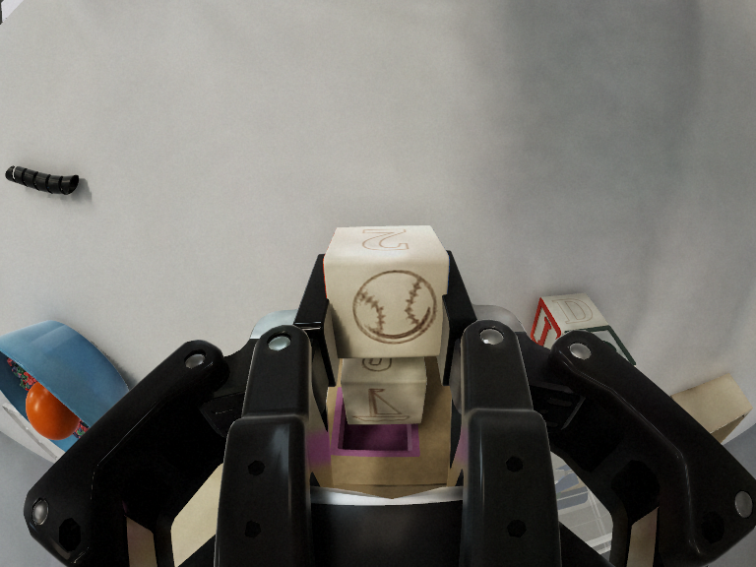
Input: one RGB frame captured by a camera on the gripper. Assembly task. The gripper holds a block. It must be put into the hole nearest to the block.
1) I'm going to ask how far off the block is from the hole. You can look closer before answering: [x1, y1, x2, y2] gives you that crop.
[260, 160, 580, 480]
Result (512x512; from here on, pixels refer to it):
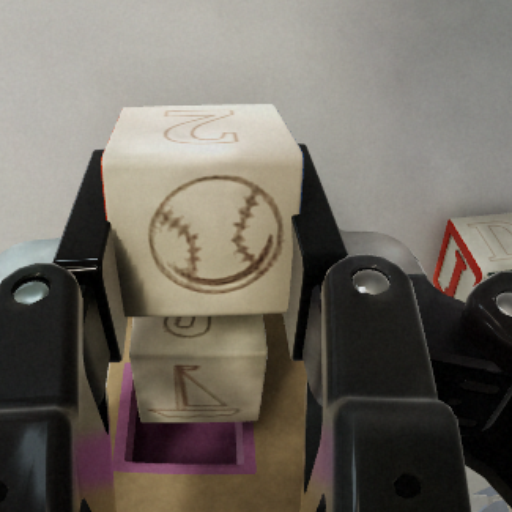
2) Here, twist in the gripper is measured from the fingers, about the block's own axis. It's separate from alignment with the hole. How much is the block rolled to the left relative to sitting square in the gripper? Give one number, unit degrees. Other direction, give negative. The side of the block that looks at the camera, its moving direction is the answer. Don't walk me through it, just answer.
-1
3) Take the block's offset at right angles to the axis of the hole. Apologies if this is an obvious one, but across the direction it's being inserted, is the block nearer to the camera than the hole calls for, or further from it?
nearer
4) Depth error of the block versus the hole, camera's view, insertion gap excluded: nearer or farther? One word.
nearer
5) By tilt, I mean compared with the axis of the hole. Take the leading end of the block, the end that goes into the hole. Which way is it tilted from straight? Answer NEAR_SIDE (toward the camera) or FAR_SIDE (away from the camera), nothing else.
NEAR_SIDE
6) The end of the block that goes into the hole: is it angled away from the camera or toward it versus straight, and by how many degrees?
Toward the camera, 9°
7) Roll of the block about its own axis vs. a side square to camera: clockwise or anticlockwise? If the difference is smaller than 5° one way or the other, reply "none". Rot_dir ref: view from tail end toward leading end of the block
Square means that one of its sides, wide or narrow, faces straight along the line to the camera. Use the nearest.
none
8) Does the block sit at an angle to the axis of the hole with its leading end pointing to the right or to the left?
Right
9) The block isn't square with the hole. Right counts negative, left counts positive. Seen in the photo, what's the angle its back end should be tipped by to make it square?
-2°
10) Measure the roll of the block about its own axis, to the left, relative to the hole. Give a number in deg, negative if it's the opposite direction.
-1
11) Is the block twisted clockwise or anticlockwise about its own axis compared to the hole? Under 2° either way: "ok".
ok
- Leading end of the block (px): (202, 273)
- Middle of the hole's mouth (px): (185, 415)
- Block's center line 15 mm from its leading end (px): (201, 203)
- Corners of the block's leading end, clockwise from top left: (132, 237), (268, 234), (292, 317), (116, 321)
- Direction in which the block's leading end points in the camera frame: [0.02, 0.91, 0.42]
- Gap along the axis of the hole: 57 mm
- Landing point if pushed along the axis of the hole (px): (196, 426)
